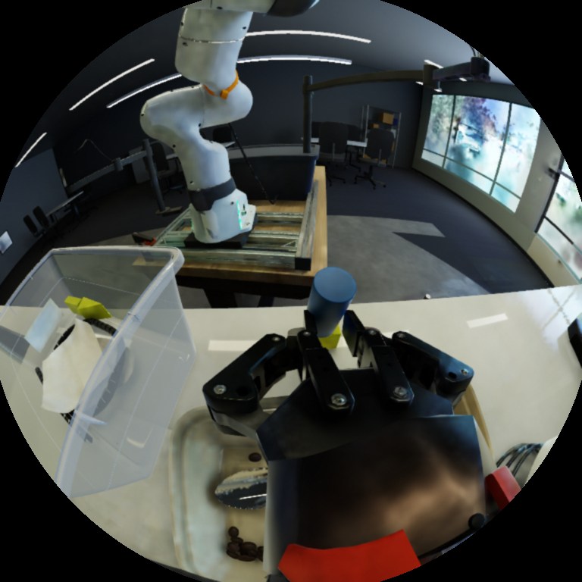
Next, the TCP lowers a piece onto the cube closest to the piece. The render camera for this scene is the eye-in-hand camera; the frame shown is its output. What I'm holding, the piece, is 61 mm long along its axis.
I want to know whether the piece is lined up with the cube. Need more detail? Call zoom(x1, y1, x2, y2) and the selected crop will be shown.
zoom(260, 230, 410, 380)
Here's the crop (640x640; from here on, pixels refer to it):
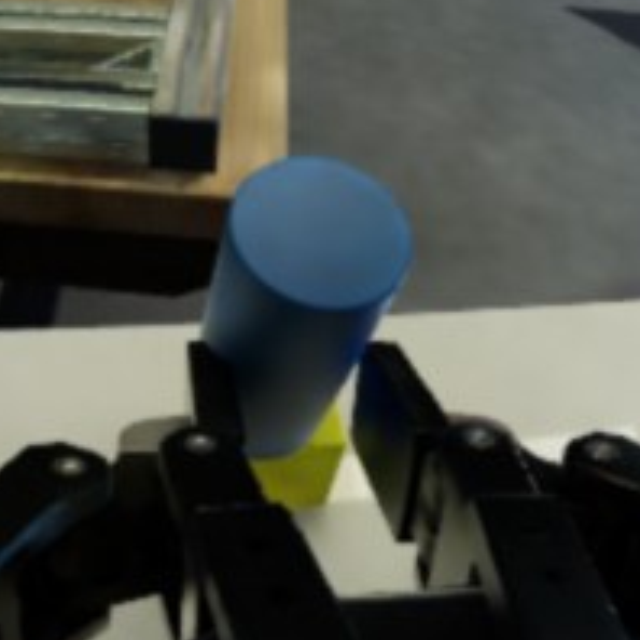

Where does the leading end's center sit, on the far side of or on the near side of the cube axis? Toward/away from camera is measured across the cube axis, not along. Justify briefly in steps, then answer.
Leading end at x=257, y=395, cube at x=273, y=398
Gap along the axis ≈ 5.9 mm
Pushed straight on, it lands at x=254, y=411
Its miss has a component of 16.1 px to the near side
Scale that way ≈ 3.69 px/mm
Offset = 16.1 / 3.69 = 4.4 mm
Final answer: near side

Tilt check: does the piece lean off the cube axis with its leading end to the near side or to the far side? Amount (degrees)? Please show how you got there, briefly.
If it were straight, the piece would be seen about 36° from end-on
It's seen about 27° from end-on
Its top leans 36 - 27 = 9° to the near side, so its leading end points to the far side
Final answer: 9° to the far side

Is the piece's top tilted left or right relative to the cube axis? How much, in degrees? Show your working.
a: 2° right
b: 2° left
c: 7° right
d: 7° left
Leading end at x=257, y=395
50 mm back along its center line: x=311, y=267
If it were straight, that would be at x=284, y=224
The difference has a component of 33.4 px right
At about 5.87 px/mm, that's 33.4 / 5.87 = 5.7 mm
Its top leans asin(5.7 / 50) = 7° that way, so its leading end points left
Final answer: c
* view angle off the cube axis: 36°
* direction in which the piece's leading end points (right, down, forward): [-0.06, 0.55, 0.83]
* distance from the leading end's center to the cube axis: 5.7 mm
